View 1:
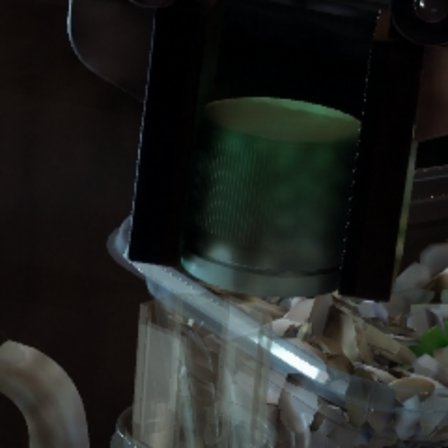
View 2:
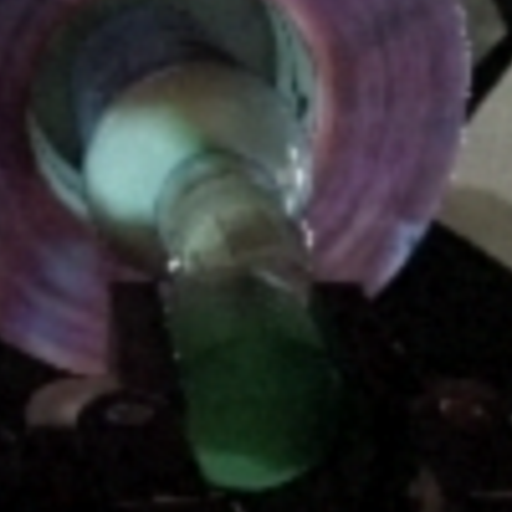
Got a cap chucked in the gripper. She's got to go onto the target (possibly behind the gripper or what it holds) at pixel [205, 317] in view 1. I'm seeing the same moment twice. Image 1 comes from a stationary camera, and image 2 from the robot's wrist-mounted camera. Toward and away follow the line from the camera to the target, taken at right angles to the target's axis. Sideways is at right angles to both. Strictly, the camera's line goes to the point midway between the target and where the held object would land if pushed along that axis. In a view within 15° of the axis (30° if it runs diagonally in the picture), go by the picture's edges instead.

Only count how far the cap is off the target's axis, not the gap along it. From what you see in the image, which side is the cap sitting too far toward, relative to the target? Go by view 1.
The right
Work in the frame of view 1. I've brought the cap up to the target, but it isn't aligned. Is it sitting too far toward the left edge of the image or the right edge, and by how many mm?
The right edge, 8.1 mm
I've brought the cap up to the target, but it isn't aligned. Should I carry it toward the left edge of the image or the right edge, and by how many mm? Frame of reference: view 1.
The left edge, 8.1 mm
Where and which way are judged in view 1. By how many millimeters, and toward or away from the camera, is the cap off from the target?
1.6 mm away from the camera.
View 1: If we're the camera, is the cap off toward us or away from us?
away from us
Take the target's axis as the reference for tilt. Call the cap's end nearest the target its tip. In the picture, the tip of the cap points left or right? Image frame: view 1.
left
